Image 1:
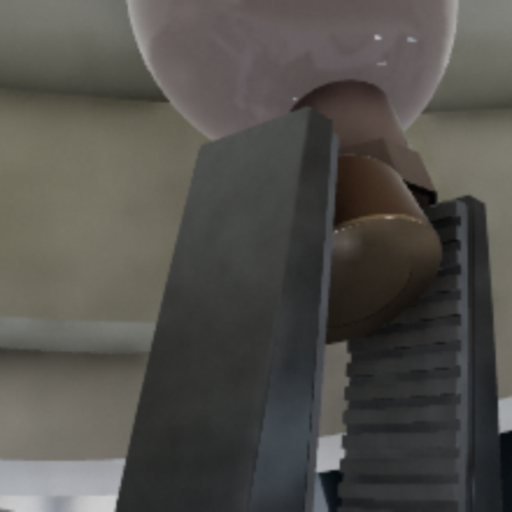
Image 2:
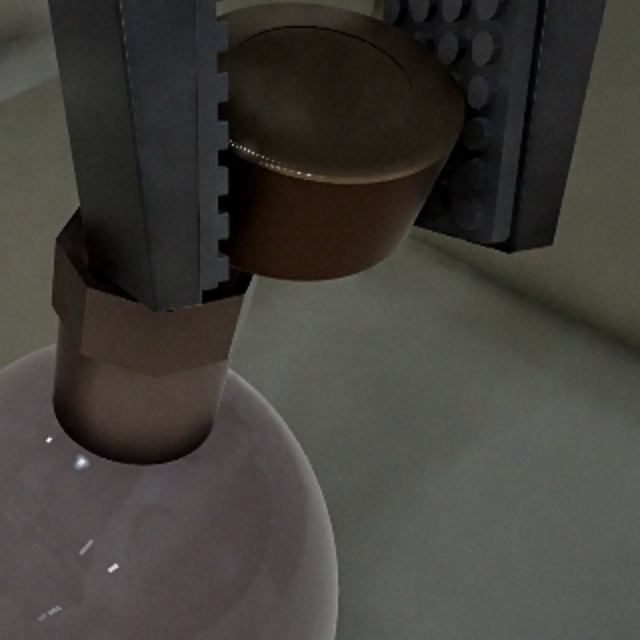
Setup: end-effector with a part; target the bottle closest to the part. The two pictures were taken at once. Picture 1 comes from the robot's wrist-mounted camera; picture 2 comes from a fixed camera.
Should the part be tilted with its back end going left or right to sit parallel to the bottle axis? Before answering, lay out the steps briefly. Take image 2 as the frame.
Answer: Leading end at (280, 191)
10 mm back along its center line: (306, 117)
If it were straight, that would be at (302, 109)
The difference has a component of 4.6 px right
At about 9.76 px/mm, that's 4.6 / 9.76 = 0.5 mm
Its back end leans asin(0.5 / 10) = 3° that way, so its leading end points left
Answer: left
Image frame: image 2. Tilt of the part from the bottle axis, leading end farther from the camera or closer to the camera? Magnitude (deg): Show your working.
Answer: Leading end at (280, 191)
10 mm back along its center line: (306, 117)
If it were straight, that would be at (302, 109)
The difference has a component of 6.2 px closer to the camera
At about 4.63 px/mm, that's 6.2 / 4.63 = 1.3 mm
Its back end leans asin(1.3 / 10) = 7° that way, so its leading end points farther from the camera
Answer: 7° farther
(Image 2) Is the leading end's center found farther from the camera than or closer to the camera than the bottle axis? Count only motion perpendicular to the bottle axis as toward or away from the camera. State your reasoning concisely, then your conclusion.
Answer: Image 2: leading end at (280, 191), bottle at (161, 242)
Image 1: leading end at (320, 222), bottle at (375, 224)
Let g be the gap along the axis, d the offset away from image 2's camera, and s the offset to the right in image 2
s ≈ 11.8 mm
In image 2 it looks 7.6 mm out along the axis: 0.81 g + 0.58 d - 0.04 s = 7.6
In image 1 it looks -8.1 mm across the axis (right is positive): -1.0 d = -8.1
Solving: g = 4.2 mm, d = 8.1 mm
Answer: farther
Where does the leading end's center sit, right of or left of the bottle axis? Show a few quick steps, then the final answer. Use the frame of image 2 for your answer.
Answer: Leading end at (280, 191), bottle at (161, 242)
Gap along the axis ≈ 4.1 mm
Pushed straight on, it lands at (271, 221)
Its miss has a component of 103.2 px right
Scale that way ≈ 8.76 px/mm
Offset = 103.2 / 8.76 = 11.8 mm
Answer: right
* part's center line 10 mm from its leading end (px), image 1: (343, 267)
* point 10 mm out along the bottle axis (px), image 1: (392, 270)
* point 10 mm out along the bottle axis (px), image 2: (174, 165)
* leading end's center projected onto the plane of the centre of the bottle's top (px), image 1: (314, 202)
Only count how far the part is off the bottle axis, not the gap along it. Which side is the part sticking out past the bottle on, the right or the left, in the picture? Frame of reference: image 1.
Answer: left
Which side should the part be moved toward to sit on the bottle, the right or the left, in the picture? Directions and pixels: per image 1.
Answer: right
